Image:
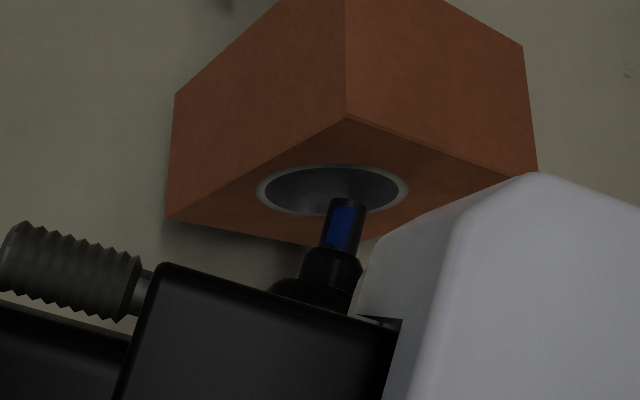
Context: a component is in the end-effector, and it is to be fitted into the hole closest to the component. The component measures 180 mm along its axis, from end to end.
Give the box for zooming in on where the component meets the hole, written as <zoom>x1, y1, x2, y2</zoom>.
<zoom>210, 60, 500, 350</zoom>
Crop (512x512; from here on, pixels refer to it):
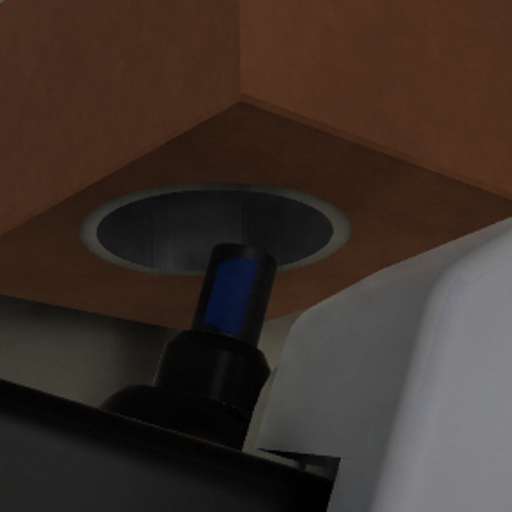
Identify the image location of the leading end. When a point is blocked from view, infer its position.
(245, 254)
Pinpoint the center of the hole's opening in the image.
(214, 236)
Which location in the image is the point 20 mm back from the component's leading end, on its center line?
(212, 380)
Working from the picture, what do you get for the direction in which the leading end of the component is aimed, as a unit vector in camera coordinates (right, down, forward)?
[0.26, -0.92, 0.28]
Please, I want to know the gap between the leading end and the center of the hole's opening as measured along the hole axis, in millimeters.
3.0 mm
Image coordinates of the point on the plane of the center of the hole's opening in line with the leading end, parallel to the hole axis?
(245, 236)
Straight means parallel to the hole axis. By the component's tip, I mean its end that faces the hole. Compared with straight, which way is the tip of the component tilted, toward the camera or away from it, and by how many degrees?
Toward the camera, 2°
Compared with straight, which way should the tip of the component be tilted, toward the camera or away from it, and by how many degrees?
Away from the camera, 2°
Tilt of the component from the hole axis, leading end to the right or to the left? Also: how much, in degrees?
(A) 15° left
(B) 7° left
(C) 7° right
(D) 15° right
D
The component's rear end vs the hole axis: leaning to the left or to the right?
left
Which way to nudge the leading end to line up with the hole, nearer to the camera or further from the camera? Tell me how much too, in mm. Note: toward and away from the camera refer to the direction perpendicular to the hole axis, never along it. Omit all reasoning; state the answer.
nearer, 0.4 mm
